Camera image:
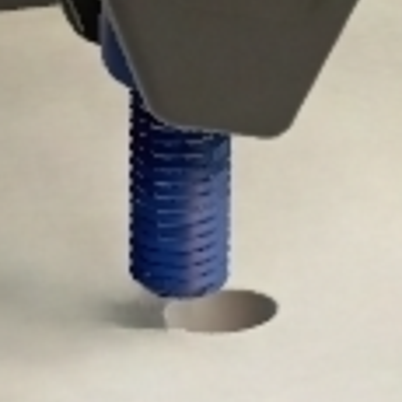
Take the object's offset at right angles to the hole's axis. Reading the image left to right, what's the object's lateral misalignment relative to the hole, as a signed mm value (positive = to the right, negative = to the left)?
-3 mm
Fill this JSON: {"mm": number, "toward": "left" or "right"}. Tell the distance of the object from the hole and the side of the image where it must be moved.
{"mm": 3, "toward": "right"}
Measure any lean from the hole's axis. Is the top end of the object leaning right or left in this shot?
Right.
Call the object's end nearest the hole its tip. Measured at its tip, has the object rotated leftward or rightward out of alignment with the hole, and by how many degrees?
Leftward, 4.0°
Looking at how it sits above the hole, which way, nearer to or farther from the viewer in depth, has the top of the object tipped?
Toward the viewer
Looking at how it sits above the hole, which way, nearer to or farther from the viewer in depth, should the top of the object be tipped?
Away from the viewer
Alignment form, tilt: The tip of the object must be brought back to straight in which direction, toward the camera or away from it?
The tip must be brought back 10.9° toward the camera.
